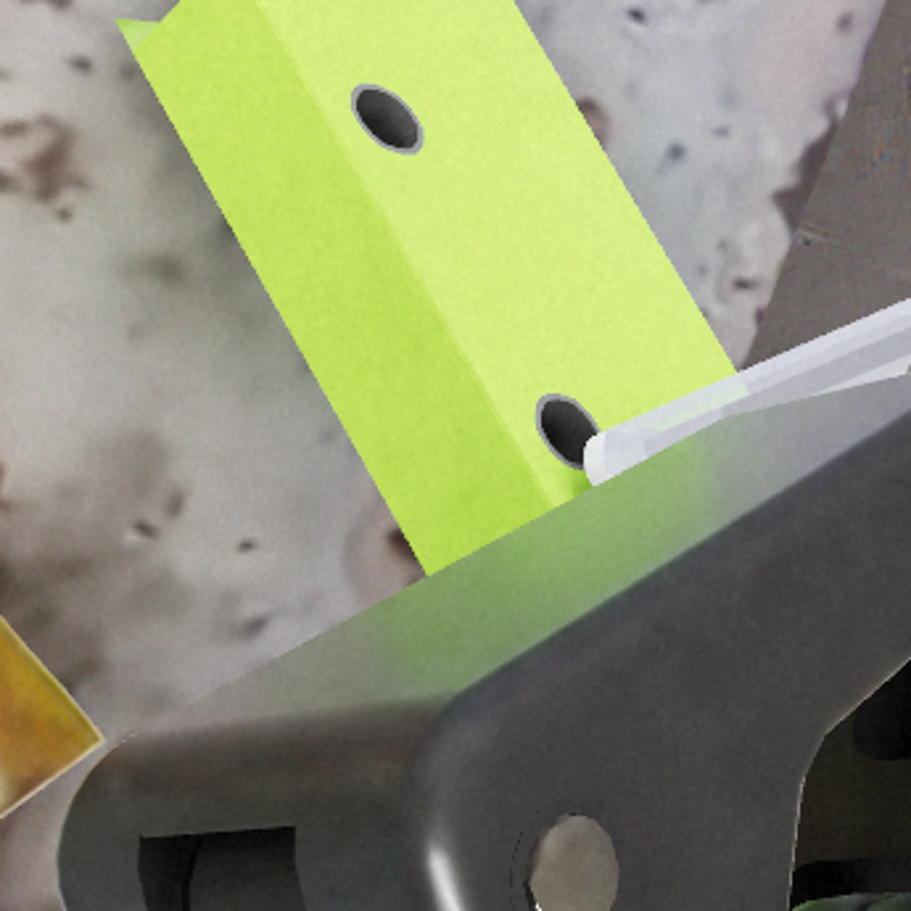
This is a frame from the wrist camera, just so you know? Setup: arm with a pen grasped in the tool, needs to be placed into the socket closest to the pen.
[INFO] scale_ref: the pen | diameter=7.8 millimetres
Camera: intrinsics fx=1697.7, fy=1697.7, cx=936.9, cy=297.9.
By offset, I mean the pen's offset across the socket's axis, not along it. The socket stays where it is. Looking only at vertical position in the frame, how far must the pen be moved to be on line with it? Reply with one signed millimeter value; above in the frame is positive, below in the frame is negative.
+5.7 mm
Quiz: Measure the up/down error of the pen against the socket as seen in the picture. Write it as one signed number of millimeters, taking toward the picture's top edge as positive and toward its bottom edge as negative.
-5.7 mm
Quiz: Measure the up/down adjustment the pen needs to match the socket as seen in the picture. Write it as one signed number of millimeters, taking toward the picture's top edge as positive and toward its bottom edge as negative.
+5.7 mm
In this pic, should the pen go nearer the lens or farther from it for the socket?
Farther
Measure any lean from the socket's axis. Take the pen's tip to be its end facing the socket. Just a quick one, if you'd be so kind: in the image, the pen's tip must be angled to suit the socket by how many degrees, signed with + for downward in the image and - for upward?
+11°
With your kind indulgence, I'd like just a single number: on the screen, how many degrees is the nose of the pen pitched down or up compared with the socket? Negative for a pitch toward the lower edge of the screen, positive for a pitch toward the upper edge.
+11°
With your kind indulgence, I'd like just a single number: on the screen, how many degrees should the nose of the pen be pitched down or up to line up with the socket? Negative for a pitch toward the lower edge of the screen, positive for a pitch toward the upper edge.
-11°
